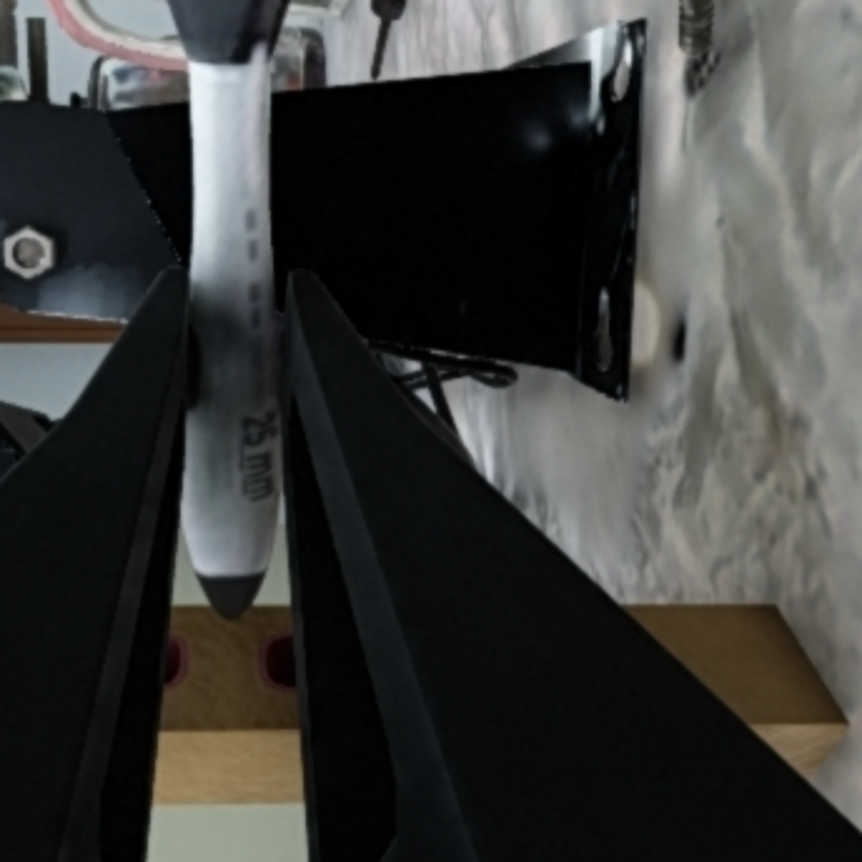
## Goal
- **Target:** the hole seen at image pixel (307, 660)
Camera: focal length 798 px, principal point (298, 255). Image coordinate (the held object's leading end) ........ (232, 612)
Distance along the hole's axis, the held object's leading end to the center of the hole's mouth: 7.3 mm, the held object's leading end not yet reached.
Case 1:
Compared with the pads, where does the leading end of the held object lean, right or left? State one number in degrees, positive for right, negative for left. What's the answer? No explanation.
3.3
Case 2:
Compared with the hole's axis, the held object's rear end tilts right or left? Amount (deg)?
Left, 2.2 deg
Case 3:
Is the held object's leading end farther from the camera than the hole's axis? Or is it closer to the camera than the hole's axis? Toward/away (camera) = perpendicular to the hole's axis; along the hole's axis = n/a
Farther
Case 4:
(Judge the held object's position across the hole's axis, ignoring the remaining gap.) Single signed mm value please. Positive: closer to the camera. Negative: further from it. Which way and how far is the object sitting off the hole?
-2.8
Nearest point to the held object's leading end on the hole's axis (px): (310, 632)
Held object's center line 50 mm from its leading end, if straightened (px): (238, 368)
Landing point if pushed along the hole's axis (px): (231, 639)
